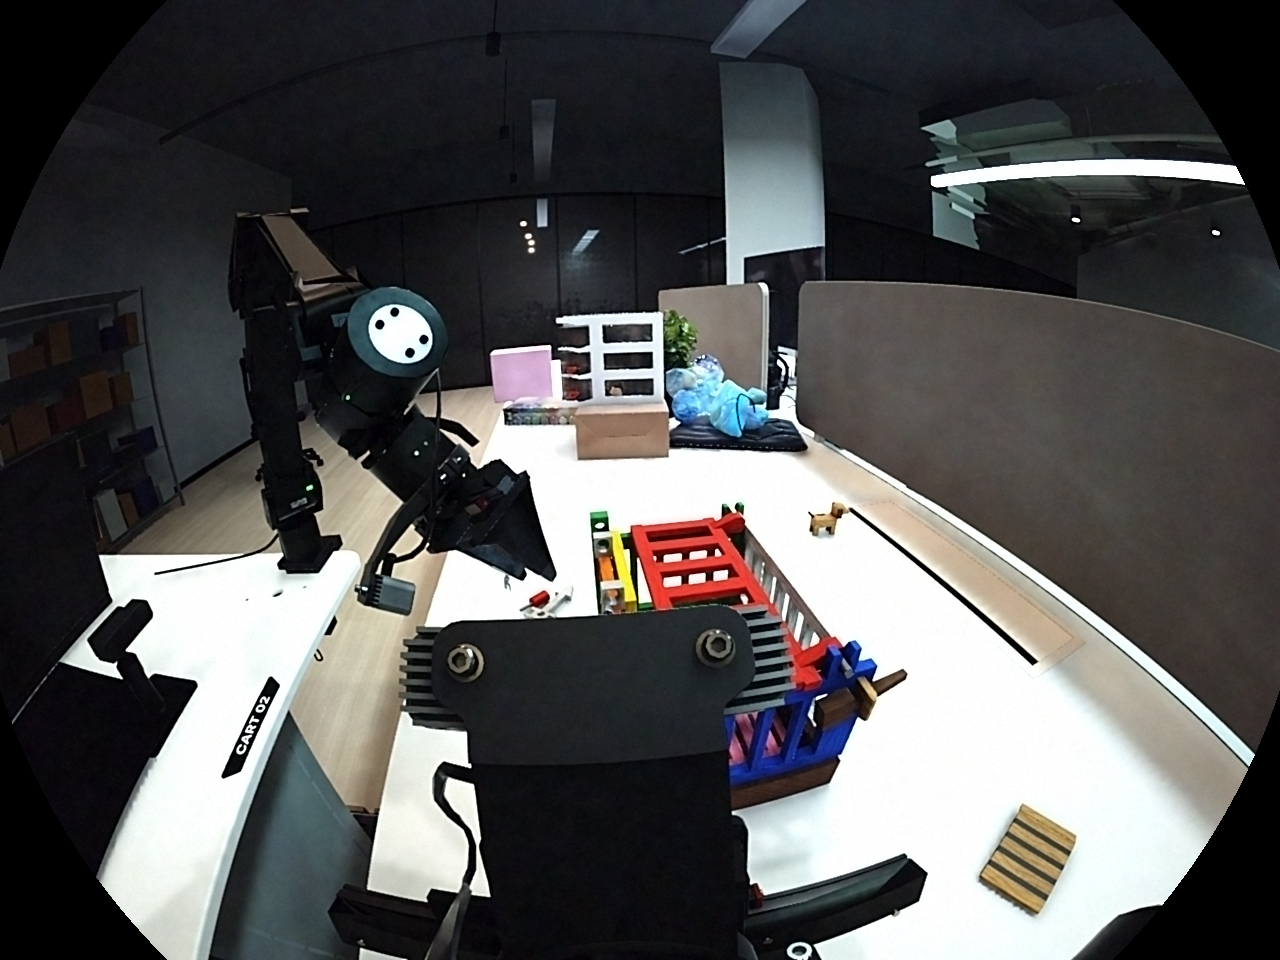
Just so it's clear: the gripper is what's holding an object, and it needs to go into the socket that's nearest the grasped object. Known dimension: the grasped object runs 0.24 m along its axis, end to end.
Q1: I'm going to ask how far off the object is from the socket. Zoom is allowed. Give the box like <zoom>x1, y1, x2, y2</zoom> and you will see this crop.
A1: <zoom>560, 550, 660, 650</zoom>
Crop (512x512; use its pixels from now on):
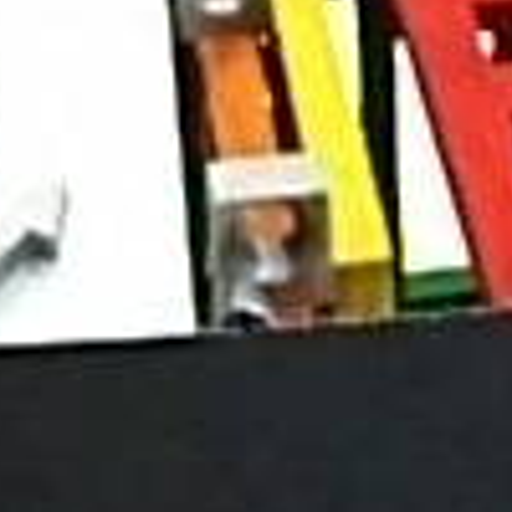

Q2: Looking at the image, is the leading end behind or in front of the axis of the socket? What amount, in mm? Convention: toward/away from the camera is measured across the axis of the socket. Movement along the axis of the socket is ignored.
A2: 4.1 mm behind

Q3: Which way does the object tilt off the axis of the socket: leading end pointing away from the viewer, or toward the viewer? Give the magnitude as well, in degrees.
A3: Unclear from this view: probably between 12 deg toward and 19 deg away. I'd look again from closer, or from another side.

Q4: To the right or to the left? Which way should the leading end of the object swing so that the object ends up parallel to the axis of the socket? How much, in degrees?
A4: Unclear from this view: probably between 32 deg left and 1 deg left. I'd look again from closer, or from another side.

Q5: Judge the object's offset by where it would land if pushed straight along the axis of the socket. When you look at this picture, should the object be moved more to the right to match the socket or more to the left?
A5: right

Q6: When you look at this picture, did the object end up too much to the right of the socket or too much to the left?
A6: left

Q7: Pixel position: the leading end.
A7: [244, 294]

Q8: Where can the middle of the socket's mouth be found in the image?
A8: [273, 242]

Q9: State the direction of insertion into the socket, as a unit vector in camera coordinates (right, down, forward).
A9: [-0.16, -0.36, 0.92]

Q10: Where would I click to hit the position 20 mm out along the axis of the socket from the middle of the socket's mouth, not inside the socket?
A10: [293, 345]

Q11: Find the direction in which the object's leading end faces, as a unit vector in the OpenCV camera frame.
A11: [-0.08, -0.45, 0.89]

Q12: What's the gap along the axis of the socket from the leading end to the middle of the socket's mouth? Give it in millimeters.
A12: 3.7 mm

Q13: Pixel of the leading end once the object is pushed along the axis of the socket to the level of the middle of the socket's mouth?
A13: [240, 276]

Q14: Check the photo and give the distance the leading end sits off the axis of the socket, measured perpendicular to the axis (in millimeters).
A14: 6.1

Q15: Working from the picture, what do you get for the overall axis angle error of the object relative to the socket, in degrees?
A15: 7
